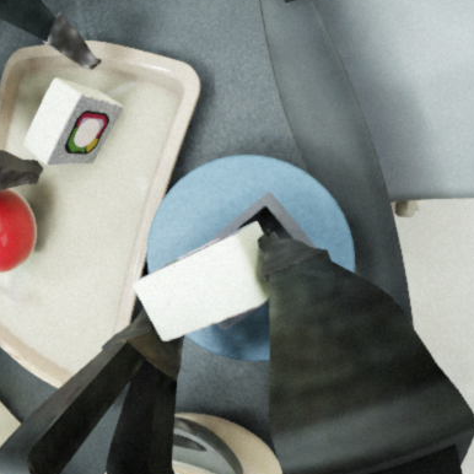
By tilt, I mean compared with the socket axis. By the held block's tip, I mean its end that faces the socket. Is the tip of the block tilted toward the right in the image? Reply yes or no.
yes
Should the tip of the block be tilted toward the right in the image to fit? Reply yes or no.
no
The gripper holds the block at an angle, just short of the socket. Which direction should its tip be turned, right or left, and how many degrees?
Left, 3 degrees
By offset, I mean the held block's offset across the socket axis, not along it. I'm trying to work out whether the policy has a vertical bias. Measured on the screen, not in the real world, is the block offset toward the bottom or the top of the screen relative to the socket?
Top
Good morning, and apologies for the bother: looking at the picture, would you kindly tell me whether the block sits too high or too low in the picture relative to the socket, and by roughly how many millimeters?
Too high, by 1.4 mm
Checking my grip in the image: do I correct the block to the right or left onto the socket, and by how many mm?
Right, 5.9 mm
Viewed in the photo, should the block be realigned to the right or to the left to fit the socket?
Right
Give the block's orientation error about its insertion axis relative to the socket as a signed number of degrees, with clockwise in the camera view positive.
15°
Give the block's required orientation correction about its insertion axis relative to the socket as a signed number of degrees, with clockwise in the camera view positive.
-15°
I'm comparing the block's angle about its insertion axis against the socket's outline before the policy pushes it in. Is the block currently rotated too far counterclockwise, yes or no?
No.
